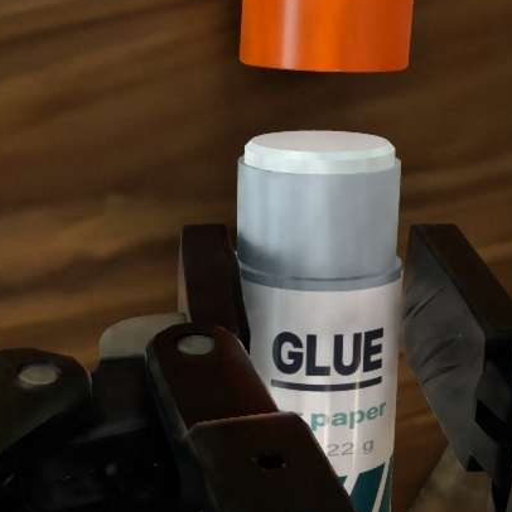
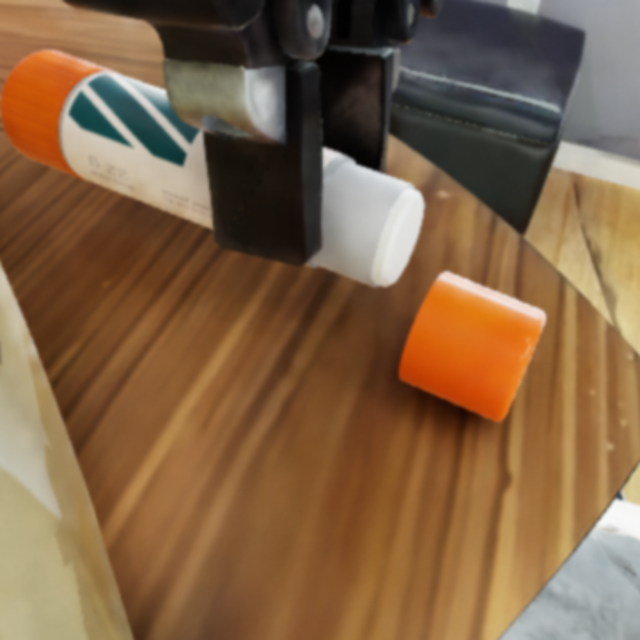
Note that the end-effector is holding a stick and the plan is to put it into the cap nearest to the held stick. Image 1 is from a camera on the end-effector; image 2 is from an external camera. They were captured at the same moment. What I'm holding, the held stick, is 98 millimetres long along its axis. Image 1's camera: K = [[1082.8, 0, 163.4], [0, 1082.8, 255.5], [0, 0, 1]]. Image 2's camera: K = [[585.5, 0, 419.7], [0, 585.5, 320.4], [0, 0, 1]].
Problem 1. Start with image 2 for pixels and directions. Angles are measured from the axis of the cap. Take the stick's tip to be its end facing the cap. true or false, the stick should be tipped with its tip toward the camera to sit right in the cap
true

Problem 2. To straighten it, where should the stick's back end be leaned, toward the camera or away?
It should be leaned away from the camera.

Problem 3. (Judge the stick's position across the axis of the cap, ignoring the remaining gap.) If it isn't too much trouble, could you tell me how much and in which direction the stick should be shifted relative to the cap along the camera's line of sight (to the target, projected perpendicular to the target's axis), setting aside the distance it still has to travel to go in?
5.7 mm away from the camera

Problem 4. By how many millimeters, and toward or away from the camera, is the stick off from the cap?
5.7 mm toward the camera.

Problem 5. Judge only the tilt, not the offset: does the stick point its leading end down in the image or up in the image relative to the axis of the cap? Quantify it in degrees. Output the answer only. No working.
1.2° up
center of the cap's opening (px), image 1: [323, 64]
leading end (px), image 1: [319, 139]
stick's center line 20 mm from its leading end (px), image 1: [315, 267]
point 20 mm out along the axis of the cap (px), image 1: [315, 184]
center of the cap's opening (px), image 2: [423, 325]
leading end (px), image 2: [407, 241]
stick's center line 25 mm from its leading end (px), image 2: [308, 204]
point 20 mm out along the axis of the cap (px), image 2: [347, 293]
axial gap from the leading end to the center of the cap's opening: 9.8 mm
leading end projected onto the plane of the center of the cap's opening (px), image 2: [447, 257]
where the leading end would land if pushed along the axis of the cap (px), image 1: [323, 73]

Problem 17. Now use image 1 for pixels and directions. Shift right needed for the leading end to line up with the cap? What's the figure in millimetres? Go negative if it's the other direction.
-0.2
